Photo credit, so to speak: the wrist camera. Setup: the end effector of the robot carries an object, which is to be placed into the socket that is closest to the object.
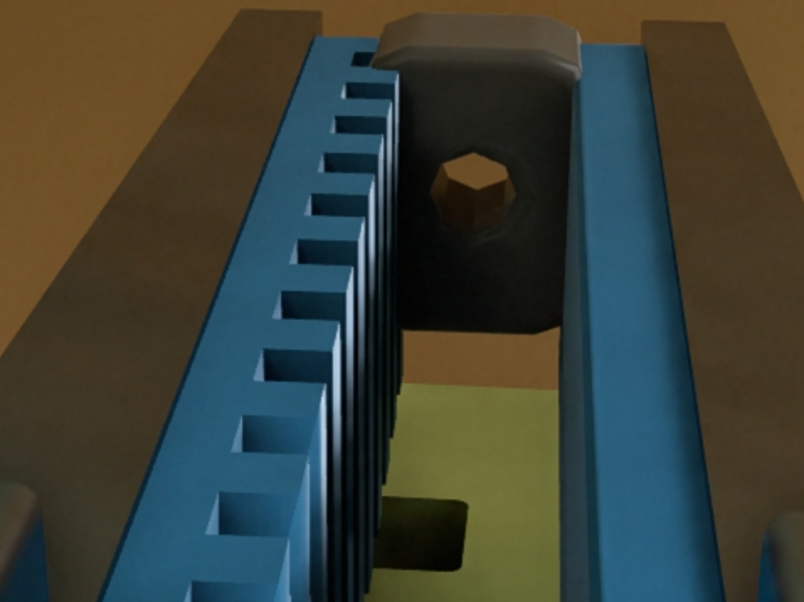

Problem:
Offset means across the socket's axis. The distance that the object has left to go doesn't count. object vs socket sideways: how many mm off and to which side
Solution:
5.2 mm, right
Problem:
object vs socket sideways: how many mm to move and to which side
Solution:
5.2 mm, left
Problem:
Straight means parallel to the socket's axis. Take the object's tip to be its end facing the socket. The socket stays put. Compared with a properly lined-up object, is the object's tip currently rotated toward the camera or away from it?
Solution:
The tip is rotated 5° away from the camera.
